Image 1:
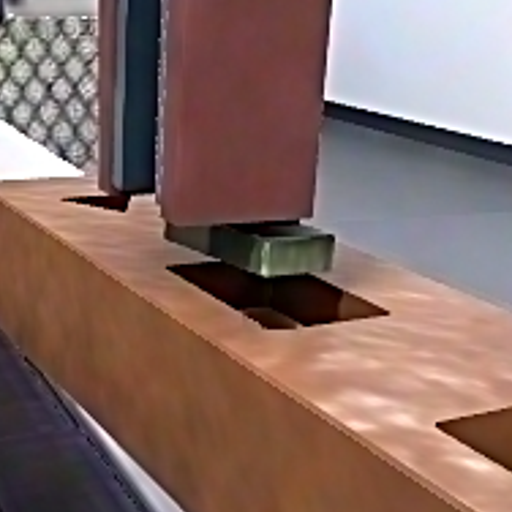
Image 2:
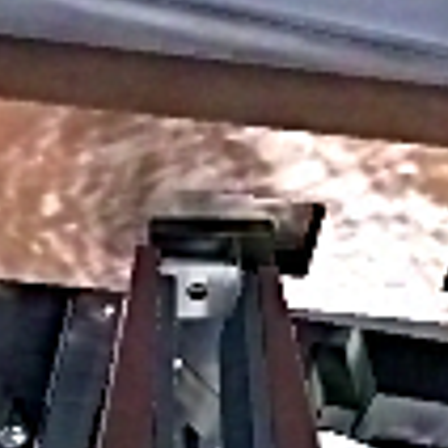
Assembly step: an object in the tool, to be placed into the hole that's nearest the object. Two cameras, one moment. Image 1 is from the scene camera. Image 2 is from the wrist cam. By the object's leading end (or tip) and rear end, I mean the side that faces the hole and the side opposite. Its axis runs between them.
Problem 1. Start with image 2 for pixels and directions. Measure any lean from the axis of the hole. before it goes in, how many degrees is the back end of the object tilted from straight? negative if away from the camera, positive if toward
+3.7°
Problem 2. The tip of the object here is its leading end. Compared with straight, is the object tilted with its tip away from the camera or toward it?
It's tilted with its tip away from the camera.
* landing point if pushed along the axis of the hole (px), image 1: (243, 276)
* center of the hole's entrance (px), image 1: (271, 288)
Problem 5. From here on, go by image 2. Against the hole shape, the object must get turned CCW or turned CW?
CW
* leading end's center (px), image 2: (210, 245)
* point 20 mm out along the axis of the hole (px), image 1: (278, 145)
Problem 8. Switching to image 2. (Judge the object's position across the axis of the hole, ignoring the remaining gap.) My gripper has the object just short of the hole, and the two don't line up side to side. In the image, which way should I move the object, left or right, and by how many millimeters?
Right, 6 mm
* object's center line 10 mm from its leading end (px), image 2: (212, 278)
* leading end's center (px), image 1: (244, 253)
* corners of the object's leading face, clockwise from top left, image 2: (149, 217), (273, 218), (270, 272), (149, 271)
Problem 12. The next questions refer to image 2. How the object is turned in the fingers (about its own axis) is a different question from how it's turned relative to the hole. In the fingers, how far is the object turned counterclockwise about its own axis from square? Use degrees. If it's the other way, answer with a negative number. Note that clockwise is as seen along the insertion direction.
10.6
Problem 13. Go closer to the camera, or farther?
Farther.
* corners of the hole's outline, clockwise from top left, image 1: (162, 266), (270, 255), (395, 314), (272, 331)
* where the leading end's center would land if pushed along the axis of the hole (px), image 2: (210, 234)
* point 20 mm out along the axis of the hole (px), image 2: (251, 308)
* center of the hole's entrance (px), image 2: (242, 235)
